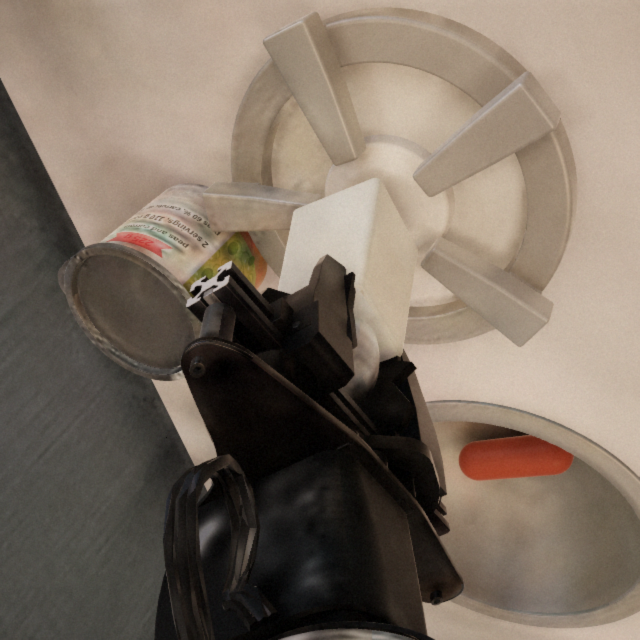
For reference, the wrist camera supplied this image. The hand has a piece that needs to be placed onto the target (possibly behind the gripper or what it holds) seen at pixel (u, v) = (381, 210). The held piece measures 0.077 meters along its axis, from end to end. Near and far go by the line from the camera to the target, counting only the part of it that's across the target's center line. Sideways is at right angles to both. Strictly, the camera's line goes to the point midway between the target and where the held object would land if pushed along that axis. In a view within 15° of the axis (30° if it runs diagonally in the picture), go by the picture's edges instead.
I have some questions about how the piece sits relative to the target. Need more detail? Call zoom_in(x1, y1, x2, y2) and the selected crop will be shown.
zoom_in(230, 90, 480, 340)
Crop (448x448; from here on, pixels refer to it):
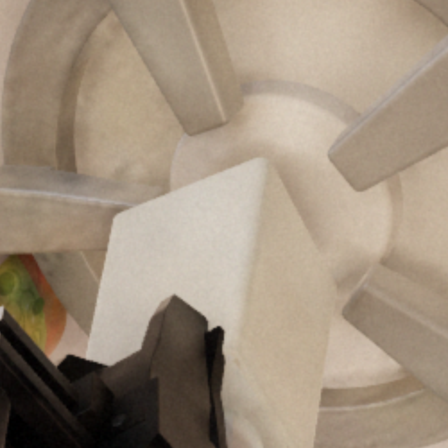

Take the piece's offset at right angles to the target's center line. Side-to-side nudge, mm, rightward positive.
2.5 mm

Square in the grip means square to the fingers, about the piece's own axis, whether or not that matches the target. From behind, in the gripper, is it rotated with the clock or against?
with

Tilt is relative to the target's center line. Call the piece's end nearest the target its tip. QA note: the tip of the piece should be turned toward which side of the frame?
Right

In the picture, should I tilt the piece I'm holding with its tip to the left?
No

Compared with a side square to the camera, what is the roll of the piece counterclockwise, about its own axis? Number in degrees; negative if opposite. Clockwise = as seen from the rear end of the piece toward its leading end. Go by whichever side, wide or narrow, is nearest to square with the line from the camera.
35

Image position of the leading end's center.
(225, 254)

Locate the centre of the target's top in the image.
(270, 215)

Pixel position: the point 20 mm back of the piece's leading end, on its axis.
(215, 315)

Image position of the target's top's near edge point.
(317, 152)

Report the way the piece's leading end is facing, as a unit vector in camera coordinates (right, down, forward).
[0.14, -0.65, 0.75]

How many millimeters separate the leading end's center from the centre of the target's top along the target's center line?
18.7 mm

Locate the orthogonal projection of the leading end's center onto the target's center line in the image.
(238, 259)

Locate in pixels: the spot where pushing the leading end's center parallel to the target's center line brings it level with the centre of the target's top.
(259, 210)

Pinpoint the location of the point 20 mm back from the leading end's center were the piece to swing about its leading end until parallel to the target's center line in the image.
(186, 307)
